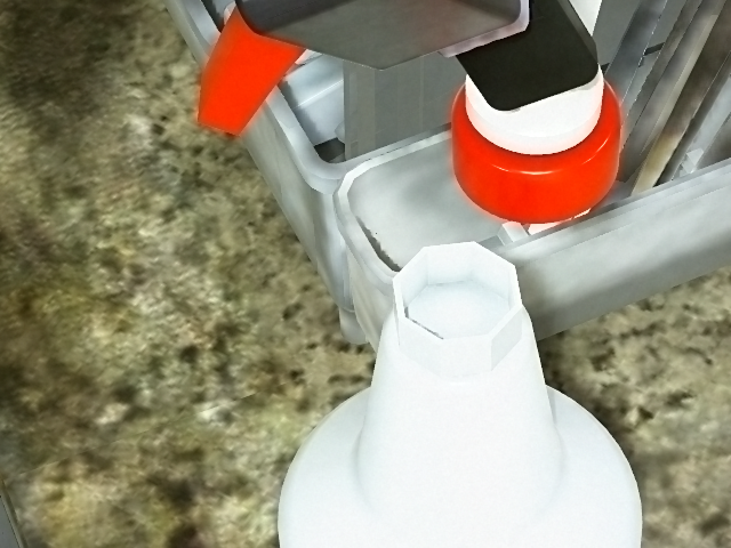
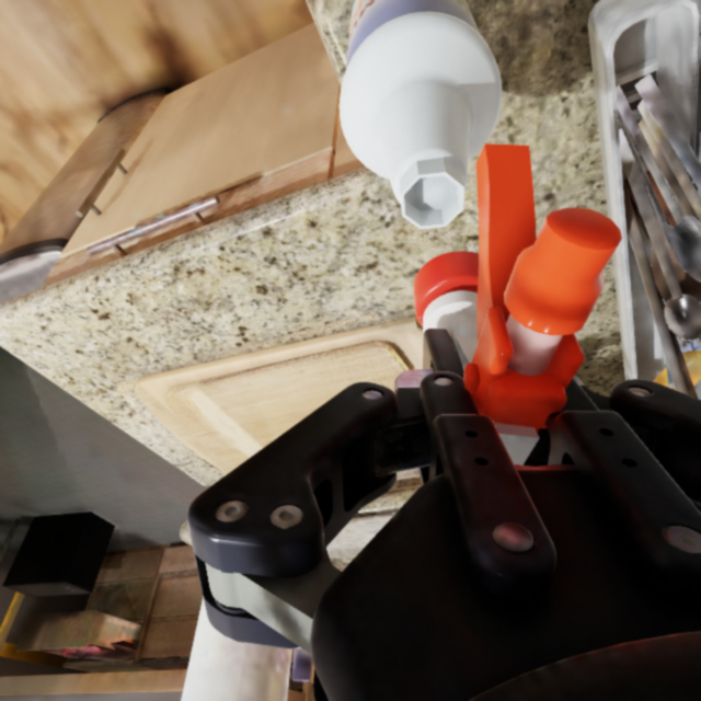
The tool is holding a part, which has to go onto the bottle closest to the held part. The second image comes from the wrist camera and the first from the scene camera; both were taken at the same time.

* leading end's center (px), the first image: [535, 158]
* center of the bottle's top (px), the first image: [457, 292]
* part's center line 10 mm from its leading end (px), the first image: [536, 126]
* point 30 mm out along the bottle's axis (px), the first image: [456, 201]
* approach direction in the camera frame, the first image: [0.03, 0.60, 0.80]
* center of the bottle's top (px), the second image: [432, 202]
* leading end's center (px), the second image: [455, 284]
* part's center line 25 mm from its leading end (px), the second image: [463, 331]
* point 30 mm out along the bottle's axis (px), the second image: [438, 247]
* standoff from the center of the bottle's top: 33.1 mm
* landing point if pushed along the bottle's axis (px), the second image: [447, 234]
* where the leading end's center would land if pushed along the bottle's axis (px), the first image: [532, 260]

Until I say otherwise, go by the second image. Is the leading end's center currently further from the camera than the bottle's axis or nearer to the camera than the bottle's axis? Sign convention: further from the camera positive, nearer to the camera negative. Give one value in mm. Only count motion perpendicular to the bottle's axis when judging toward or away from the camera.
+17.4

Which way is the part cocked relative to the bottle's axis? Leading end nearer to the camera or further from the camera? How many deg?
1 deg further

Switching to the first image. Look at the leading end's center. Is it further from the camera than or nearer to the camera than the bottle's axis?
further

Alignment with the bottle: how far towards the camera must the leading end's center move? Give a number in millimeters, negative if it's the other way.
+8.7
